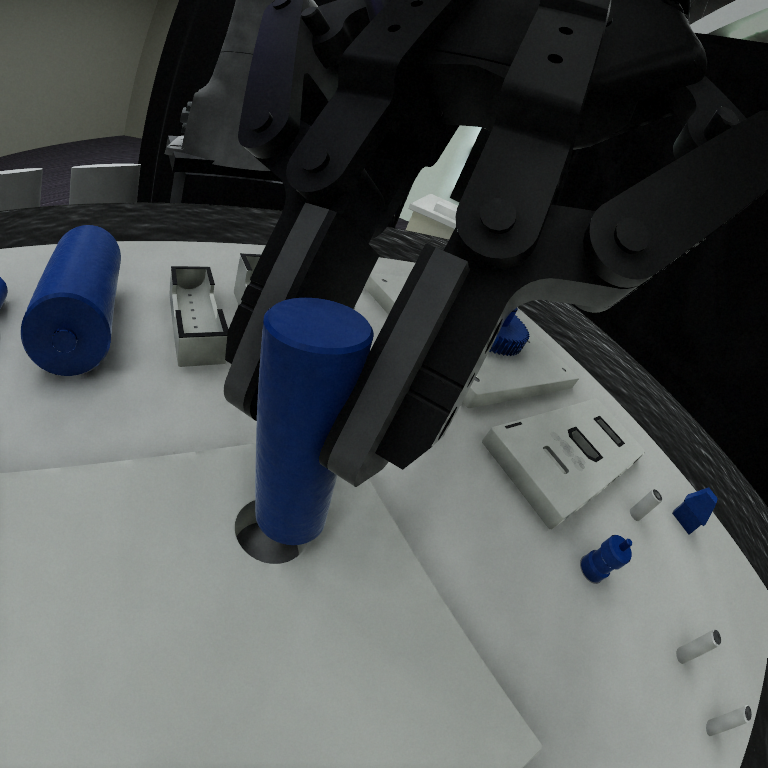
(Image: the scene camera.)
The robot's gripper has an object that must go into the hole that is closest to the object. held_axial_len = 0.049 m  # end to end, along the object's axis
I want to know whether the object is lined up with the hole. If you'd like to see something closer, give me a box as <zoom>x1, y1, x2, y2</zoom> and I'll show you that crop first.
<zoom>100, 280, 470, 650</zoom>
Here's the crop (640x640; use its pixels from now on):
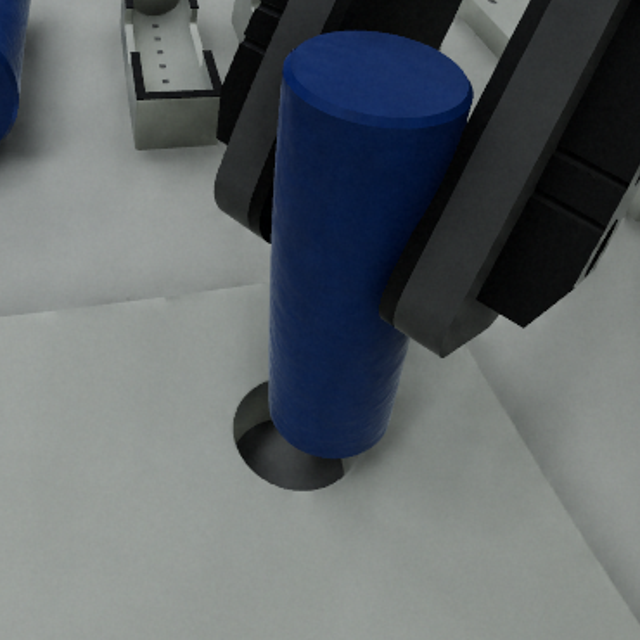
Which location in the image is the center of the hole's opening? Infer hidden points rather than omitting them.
(297, 431)
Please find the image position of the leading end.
(330, 407)
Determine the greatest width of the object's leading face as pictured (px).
122 px
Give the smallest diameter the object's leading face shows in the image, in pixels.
100 px
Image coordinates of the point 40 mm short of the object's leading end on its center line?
(365, 154)
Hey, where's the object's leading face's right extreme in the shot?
(389, 422)
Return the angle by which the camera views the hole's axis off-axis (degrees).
28°
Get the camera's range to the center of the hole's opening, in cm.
8.9 cm
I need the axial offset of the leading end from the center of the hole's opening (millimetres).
3.8 mm
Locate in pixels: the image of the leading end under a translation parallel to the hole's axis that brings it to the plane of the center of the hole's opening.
(325, 421)
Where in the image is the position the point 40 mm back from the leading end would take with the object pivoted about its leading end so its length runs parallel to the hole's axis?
(410, 179)
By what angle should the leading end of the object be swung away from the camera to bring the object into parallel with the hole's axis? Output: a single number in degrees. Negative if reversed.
+2
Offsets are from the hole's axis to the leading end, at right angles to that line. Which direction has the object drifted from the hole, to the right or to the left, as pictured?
It has drifted to the right.
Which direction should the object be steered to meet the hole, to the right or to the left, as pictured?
It should be steered to the left.
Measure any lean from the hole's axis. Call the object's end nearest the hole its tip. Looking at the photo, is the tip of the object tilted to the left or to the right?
To the right.
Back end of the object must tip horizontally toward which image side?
Right
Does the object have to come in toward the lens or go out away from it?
in
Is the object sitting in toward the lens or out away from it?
out
